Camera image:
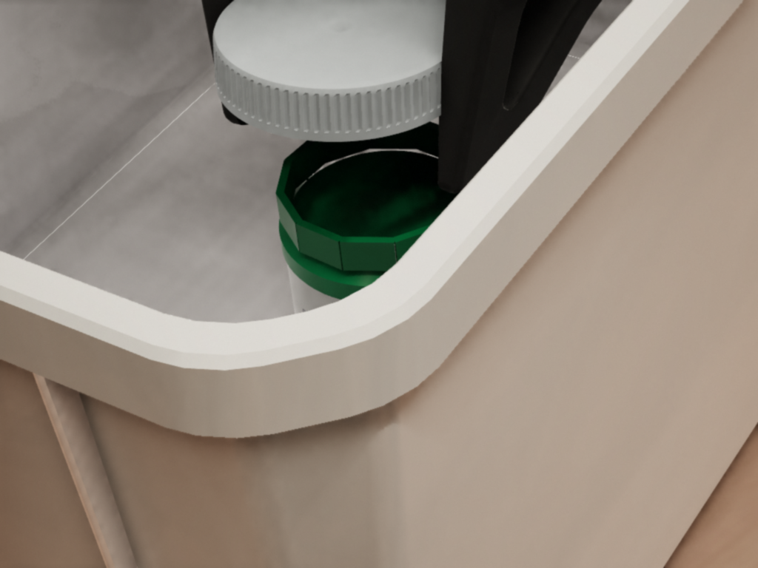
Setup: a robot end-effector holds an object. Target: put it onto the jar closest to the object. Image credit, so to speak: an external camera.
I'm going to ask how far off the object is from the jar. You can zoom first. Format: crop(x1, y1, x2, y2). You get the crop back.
crop(150, 0, 570, 420)
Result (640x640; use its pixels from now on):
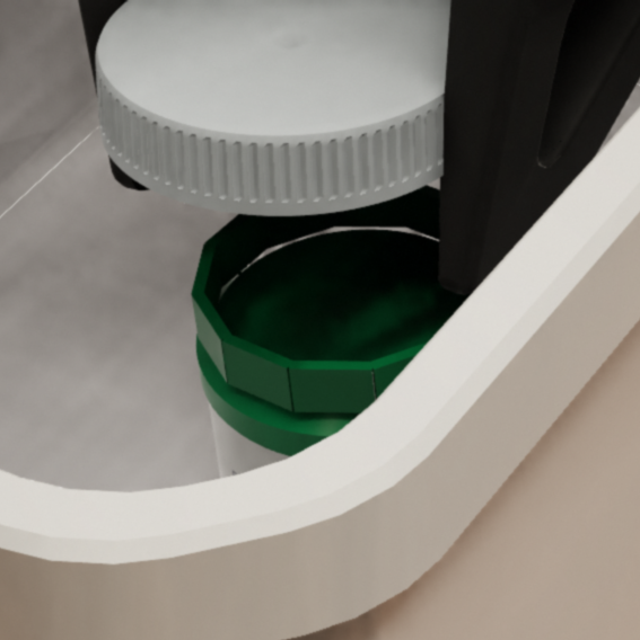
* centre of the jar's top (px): [349, 269]
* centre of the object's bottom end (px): [292, 115]
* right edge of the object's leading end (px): [484, 103]
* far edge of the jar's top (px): [337, 176]
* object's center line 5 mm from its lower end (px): [290, 73]
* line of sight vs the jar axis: 52 deg
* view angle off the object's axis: 60 deg
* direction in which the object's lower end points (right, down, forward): [0.03, 0.81, 0.58]
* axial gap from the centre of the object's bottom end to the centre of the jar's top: 0.0214 m
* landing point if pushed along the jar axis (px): [311, 272]
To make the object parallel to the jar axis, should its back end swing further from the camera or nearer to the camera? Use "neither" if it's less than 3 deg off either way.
nearer
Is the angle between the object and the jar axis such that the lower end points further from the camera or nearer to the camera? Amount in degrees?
5 deg nearer
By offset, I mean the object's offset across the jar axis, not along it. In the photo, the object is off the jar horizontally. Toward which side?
The left side
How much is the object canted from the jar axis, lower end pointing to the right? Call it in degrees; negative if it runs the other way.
-4
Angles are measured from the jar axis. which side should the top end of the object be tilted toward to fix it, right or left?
left
